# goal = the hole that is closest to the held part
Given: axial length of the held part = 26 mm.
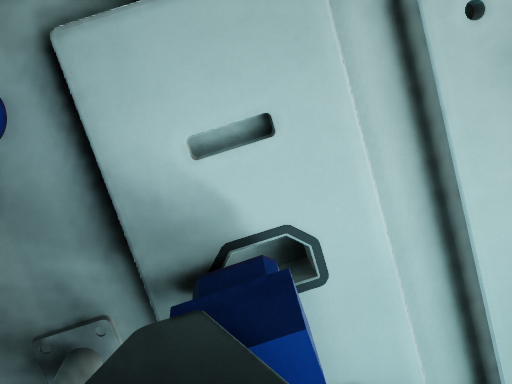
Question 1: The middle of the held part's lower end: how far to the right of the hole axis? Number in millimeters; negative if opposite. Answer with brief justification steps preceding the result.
Leading end at [237, 282], hole at [266, 267]
Gap along the axis ≈ 4.5 mm
Pushed straight in, it lands at [236, 273]
Its miss has a component of 30.0 px left
Scale that way ≈ 5.03 px/mm
Offset = 30.0 / 5.03 = 6.0 mm
Final answer: -6.0
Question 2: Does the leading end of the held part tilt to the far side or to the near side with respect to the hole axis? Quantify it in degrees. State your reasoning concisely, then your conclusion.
Leading end at [237, 282]
10 mm back along its center line: [240, 314]
If it were straight, that would be at [239, 304]
The difference has a component of 10.6 px to the far side
At about 5.4 px/mm, that's 10.6 / 5.4 = 2.0 mm
Its tail end leans asin(2.0 / 10) = 12° that way, so its leading end points to the near side
Final answer: near side, 12°
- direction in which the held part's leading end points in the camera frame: [-0.09, -0.40, 0.91]
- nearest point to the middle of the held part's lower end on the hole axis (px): [268, 276]
